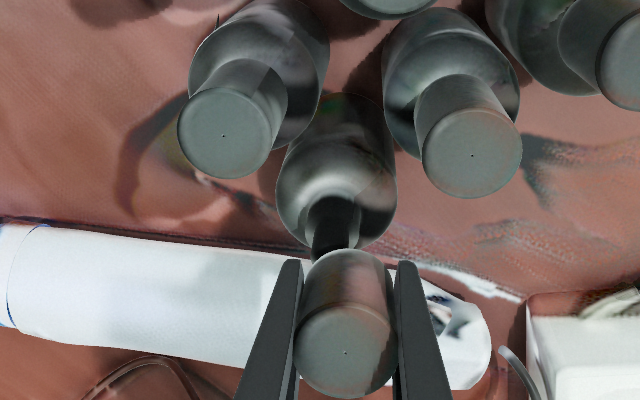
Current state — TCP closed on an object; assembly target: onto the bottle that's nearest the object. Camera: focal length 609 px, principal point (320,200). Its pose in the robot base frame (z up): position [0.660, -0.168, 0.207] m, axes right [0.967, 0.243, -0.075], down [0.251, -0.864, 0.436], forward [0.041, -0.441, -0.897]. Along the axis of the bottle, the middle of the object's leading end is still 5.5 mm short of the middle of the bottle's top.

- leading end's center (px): (348,288)
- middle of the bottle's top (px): (329,257)
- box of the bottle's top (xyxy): [310, 241, 347, 273]
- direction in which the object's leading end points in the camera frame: [0.07, -0.29, 0.95]
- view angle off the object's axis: 25.3°
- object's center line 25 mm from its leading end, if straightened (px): (344,360)
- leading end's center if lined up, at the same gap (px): (327,269)
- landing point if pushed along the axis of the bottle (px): (349,276)
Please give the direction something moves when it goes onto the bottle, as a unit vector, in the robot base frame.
[0.00, 0.00, -1.00]
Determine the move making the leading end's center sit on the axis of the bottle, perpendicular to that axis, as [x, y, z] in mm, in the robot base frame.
[-6.1, 3.6, 0.0]
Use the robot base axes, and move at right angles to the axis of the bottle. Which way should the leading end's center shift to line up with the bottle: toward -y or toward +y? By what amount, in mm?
+y, 3.6 mm
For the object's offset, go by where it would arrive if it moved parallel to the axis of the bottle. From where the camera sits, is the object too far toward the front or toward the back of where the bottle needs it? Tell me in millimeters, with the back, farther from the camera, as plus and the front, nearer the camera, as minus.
+4.7 mm
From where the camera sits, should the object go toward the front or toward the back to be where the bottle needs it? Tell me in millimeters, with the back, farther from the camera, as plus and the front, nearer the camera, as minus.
-4.7 mm
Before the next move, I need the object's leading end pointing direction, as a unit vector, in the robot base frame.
[0.03, -0.15, -0.99]
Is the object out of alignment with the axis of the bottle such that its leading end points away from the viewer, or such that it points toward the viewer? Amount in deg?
away, 8.9°
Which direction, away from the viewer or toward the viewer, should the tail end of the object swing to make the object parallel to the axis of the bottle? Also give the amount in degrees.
away, 8.9°
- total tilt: 8.9°
